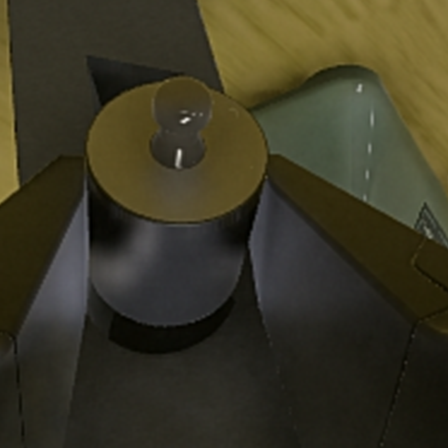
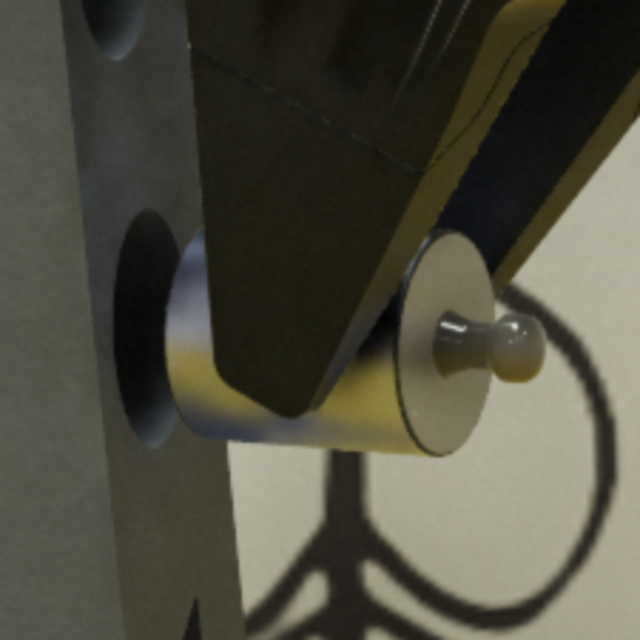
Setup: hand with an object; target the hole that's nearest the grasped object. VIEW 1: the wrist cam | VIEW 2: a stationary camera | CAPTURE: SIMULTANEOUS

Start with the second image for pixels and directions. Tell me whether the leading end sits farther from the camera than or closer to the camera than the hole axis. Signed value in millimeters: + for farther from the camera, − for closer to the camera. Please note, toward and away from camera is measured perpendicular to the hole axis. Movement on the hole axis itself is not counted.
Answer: -1.5
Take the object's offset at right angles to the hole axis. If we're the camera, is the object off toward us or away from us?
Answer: toward us
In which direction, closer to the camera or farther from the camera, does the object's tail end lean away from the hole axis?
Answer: Closer
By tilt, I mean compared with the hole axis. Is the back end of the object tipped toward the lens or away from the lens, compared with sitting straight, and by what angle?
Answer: Toward the lens, 11°
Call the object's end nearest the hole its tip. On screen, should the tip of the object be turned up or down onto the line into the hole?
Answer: down
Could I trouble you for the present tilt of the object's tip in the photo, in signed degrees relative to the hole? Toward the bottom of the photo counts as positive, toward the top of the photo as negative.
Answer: -4°
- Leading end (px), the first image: [164, 258]
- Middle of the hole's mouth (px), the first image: [160, 281]
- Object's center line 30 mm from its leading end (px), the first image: [179, 130]
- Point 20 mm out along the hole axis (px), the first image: [141, 219]
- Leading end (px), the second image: [216, 328]
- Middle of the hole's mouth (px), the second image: [151, 328]
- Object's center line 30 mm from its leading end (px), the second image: [475, 345]
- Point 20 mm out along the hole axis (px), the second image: [334, 324]
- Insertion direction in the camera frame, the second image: [-0.95, 0.02, 0.32]
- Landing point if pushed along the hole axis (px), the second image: [146, 330]
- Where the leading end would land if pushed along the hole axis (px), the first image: [170, 280]
